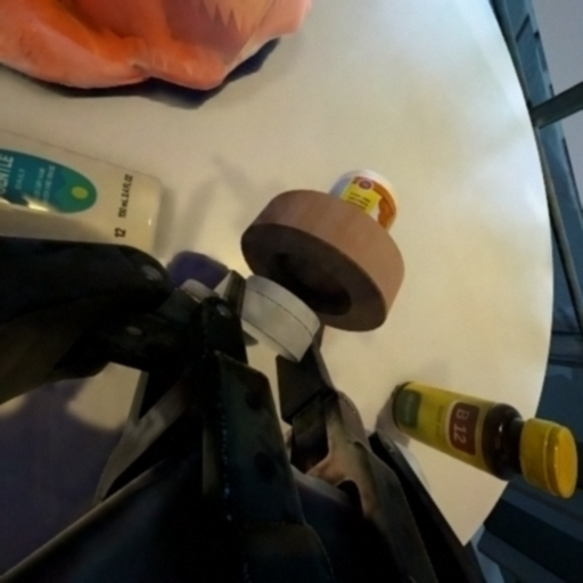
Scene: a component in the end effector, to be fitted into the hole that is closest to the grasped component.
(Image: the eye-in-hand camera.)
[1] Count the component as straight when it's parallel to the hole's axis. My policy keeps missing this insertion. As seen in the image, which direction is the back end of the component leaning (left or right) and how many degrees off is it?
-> Left, 2 degrees
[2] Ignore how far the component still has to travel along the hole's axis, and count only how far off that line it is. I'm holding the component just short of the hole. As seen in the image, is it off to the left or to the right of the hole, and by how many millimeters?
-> To the left, 5.0 mm
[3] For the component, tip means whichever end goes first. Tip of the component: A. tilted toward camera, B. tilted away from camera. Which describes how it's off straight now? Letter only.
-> A
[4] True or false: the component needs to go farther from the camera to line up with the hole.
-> False
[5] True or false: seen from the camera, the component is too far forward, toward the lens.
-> False
